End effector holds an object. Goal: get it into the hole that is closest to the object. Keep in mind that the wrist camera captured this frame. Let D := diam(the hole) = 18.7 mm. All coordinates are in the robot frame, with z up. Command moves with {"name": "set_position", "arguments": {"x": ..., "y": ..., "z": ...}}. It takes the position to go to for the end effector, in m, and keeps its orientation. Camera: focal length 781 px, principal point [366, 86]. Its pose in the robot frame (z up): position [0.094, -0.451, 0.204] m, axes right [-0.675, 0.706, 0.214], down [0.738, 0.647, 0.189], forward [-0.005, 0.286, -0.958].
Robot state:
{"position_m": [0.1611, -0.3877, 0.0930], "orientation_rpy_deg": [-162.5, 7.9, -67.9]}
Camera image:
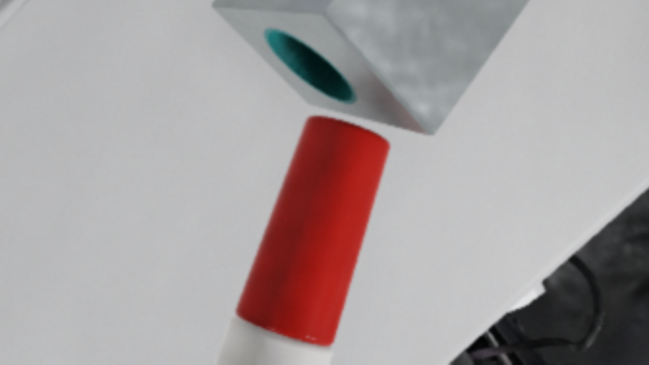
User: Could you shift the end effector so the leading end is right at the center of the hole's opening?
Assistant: {"name": "set_position", "arguments": {"x": 0.1578, "y": -0.3988, "z": 0.0860}}
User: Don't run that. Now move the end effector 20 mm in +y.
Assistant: {"name": "set_position", "arguments": {"x": 0.1611, "y": -0.3677, "z": 0.0930}}
